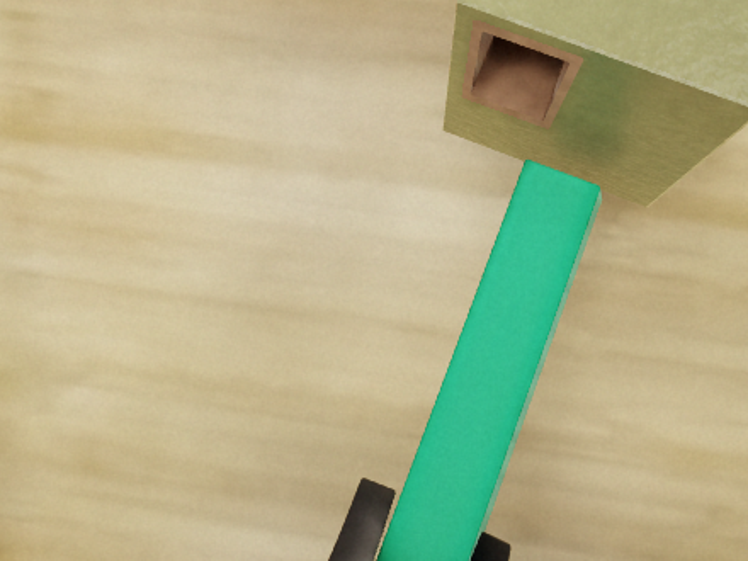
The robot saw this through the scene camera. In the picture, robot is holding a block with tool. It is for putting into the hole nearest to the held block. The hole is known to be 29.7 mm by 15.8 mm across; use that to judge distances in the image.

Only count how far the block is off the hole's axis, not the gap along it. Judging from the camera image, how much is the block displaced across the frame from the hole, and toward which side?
16 mm toward the right
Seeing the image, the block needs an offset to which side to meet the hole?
The left
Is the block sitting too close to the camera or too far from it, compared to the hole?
Too far
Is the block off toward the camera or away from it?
away
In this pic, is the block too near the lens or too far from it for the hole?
Too far
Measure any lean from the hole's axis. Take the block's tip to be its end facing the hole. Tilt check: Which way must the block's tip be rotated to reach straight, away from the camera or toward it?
The tip must be rotated 14° away from the camera.
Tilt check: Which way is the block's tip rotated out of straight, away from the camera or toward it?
The tip is rotated 14° toward the camera.
